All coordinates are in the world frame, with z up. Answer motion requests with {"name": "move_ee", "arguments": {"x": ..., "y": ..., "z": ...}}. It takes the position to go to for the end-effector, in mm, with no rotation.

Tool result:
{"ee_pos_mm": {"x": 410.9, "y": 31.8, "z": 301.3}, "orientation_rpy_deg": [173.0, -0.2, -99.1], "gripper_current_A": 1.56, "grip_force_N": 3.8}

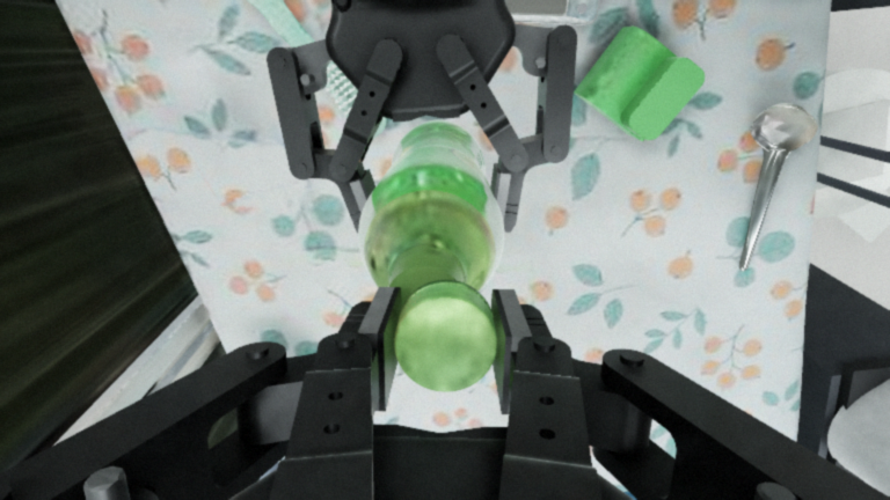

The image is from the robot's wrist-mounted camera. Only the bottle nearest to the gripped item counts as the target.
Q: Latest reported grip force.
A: 3.8 N
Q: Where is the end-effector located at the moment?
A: {"x": 410.9, "y": 31.8, "z": 301.3}
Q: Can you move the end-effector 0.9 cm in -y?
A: {"name": "move_ee", "arguments": {"x": 410.9, "y": 22.8, "z": 301.3}}
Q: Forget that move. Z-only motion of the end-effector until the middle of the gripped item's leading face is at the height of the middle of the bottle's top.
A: {"name": "move_ee", "arguments": {"x": 410.9, "y": 31.8, "z": 296.8}}
